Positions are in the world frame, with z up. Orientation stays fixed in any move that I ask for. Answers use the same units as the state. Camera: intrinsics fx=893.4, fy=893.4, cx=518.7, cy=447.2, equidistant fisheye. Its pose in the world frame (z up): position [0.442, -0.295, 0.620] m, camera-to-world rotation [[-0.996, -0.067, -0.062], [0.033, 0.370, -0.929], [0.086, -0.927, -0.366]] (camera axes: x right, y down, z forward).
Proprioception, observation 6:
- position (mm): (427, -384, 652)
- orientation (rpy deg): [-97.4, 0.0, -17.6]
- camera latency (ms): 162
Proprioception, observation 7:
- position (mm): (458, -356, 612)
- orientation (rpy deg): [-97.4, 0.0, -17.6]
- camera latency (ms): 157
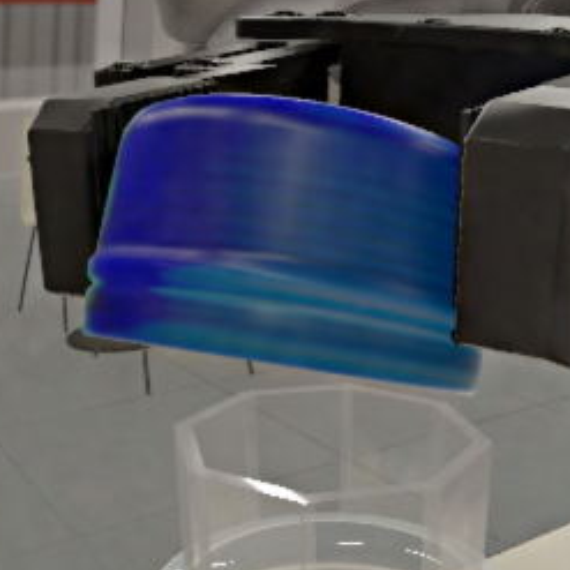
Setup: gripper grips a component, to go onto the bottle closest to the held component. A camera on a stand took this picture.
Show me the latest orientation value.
[-97.4, 0.0, -17.6]
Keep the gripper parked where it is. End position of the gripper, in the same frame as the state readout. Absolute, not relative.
(458, -356, 612)
